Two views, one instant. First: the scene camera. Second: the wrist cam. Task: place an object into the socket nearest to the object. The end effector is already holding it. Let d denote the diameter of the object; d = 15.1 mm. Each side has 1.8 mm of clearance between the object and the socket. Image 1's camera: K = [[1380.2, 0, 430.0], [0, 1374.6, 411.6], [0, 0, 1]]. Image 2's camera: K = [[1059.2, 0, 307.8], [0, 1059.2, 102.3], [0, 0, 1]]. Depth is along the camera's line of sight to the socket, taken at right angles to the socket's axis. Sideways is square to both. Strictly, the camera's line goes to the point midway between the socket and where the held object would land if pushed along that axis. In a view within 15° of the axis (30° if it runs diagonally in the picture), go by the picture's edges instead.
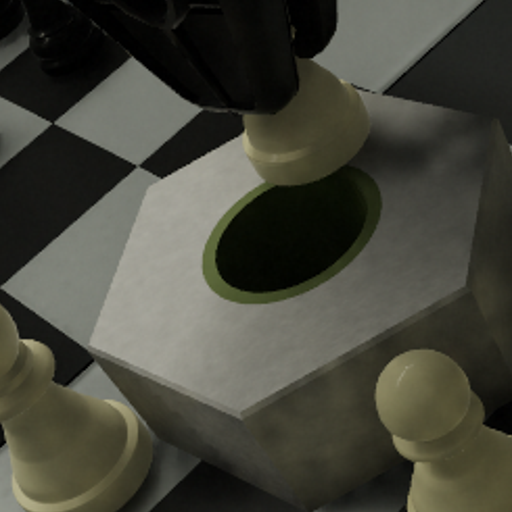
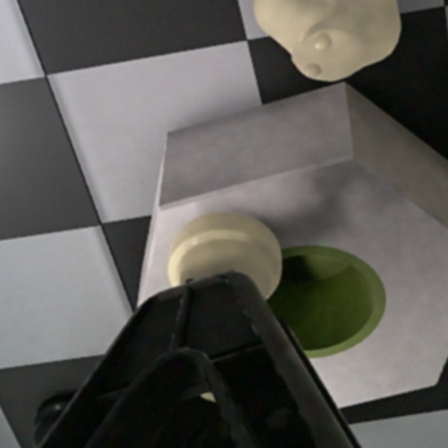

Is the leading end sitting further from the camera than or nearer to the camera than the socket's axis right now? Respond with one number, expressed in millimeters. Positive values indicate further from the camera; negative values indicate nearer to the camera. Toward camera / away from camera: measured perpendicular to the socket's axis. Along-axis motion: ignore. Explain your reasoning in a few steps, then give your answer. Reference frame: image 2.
Image 2: leading end at (225, 253), socket at (307, 304)
Image 1: leading end at (312, 143), socket at (290, 231)
Let g be the gap along the axis, d the offset away from image 2's camera, and s the offset to the right in image 2
s ≈ -11.3 mm
In image 2 it looks -7.3 mm out along the axis: 0.71 g + 0.71 d + 0.04 s = -7.3
In image 1 it looks 7.7 mm across the axis (right is positive): -0.98 d + 0.18 s = 7.7
Solving: g = 0.3 mm, d = -9.9 mm
So: -9.9
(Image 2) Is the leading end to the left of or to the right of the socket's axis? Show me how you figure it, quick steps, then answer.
Leading end at (225, 253), socket at (307, 304)
Gap along the axis ≈ 0.0 mm
Pushed straight in, it lands at (225, 253)
Its miss has a component of 81.8 px to the left
Scale that way ≈ 7.23 px/mm
Offset = 81.8 / 7.23 = 11.3 mm
So: left
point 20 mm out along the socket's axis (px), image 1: (208, 93)
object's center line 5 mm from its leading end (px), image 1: (295, 111)
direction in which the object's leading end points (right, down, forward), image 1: [0.34, 0.62, 0.71]
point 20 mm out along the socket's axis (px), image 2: (313, 418)
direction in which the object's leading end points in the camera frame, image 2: [-0.04, -0.56, 0.83]
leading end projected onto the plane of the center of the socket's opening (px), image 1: (313, 143)
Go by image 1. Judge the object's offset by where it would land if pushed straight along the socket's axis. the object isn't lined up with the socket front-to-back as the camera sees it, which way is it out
back, away from the camera
